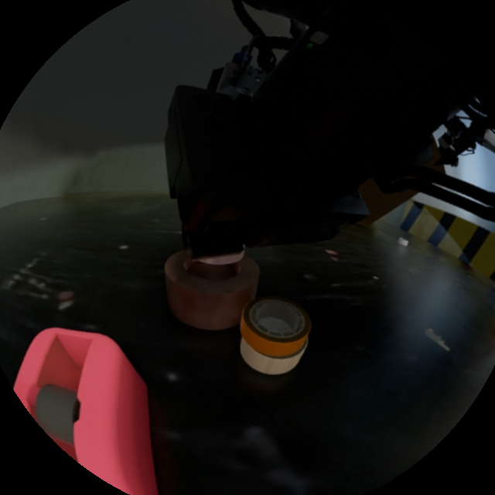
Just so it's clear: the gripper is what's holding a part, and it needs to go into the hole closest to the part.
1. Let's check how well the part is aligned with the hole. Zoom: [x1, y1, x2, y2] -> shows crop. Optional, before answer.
[170, 210, 290, 330]
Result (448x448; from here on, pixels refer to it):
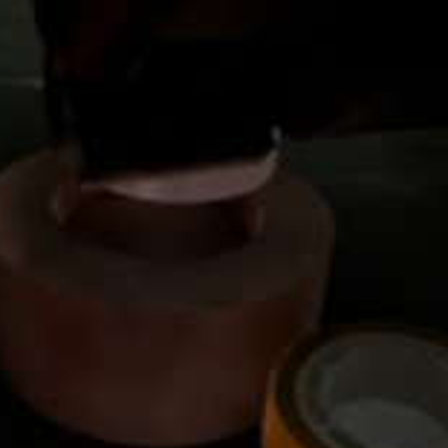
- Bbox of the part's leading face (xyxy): [69, 118, 274, 203]

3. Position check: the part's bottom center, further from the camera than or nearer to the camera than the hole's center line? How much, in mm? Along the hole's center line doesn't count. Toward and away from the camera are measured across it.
3.0 mm further

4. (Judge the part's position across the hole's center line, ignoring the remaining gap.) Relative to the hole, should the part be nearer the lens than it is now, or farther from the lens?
Nearer
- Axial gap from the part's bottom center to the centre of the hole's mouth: 10.1 mm
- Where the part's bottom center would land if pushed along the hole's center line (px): (169, 197)
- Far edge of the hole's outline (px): (161, 159)
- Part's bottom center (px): (172, 155)
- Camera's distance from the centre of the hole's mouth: 15.3 cm
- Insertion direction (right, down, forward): [-0.13, 0.92, 0.37]
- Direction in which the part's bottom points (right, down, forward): [-0.12, 0.92, 0.36]
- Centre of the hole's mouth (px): (158, 202)
